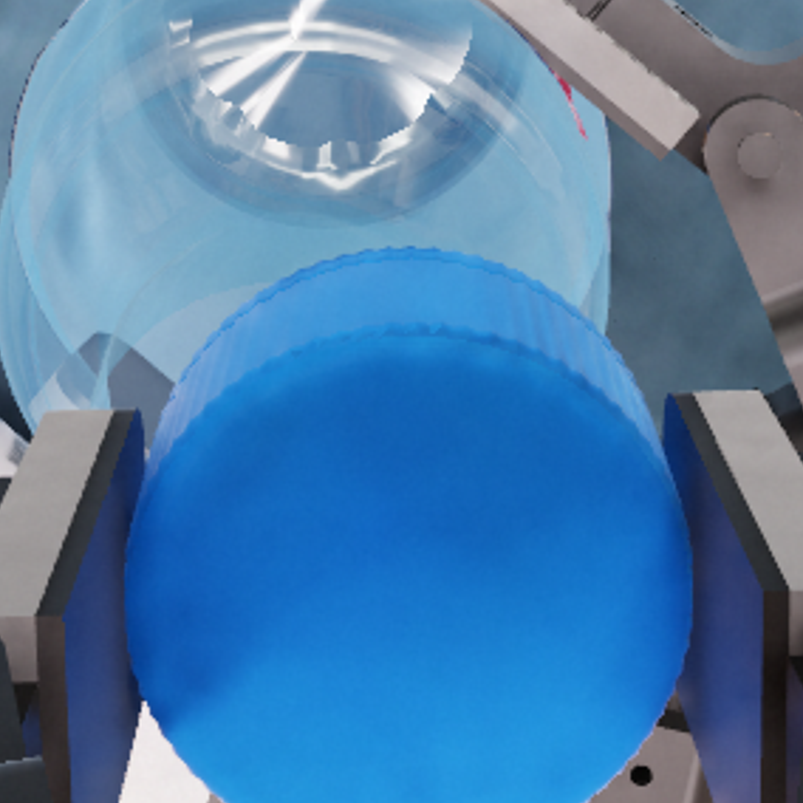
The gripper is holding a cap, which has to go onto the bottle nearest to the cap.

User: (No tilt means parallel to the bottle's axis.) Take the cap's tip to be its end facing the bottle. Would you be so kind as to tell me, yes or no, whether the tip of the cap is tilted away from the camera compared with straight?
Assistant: Yes

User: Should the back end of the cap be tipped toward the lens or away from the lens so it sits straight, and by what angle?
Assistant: Away from the lens, 2.6°

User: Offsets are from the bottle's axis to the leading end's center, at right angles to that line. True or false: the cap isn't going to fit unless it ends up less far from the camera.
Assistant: False

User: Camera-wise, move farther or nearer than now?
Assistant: Farther

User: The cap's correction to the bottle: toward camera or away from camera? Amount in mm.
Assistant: Away from camera, 0.8 mm.

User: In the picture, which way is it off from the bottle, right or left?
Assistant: right

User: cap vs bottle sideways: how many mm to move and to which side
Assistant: 9.6 mm, left
